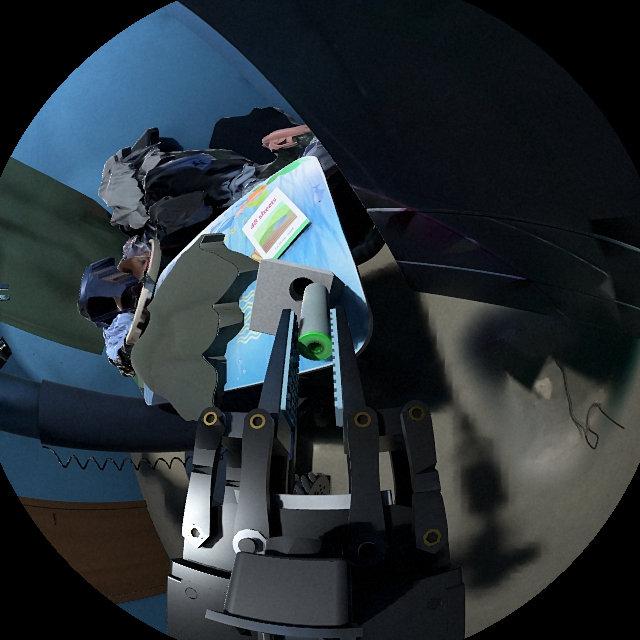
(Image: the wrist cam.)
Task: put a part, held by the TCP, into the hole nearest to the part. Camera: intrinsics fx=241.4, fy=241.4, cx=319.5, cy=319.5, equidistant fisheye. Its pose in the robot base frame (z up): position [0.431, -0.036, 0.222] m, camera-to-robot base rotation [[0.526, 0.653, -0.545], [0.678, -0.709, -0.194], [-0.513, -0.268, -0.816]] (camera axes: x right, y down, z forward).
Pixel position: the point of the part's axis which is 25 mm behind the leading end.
(315, 308)
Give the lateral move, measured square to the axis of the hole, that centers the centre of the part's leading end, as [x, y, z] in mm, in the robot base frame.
[-6.1, -6.8, 6.1]
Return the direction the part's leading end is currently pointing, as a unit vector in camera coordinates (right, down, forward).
[0.01, -0.53, 0.85]
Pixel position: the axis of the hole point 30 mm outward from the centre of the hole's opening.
(300, 297)
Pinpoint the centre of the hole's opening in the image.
(303, 290)
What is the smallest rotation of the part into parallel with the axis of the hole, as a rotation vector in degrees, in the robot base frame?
[-9, -10, 9]
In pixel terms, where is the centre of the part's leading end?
(316, 292)
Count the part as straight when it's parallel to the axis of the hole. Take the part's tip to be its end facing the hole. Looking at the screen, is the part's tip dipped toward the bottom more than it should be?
No
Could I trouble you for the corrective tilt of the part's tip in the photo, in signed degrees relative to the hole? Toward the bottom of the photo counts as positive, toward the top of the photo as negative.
+16°
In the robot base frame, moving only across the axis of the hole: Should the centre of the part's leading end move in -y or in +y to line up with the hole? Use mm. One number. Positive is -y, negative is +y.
7
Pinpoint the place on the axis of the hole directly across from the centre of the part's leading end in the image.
(302, 291)
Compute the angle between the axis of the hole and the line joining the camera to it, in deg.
9°
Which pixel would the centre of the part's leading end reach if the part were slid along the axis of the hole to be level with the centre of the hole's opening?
(316, 291)
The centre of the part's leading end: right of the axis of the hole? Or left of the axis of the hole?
right
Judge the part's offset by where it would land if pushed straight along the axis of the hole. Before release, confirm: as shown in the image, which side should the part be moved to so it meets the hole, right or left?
Left
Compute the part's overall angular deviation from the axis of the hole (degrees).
16°
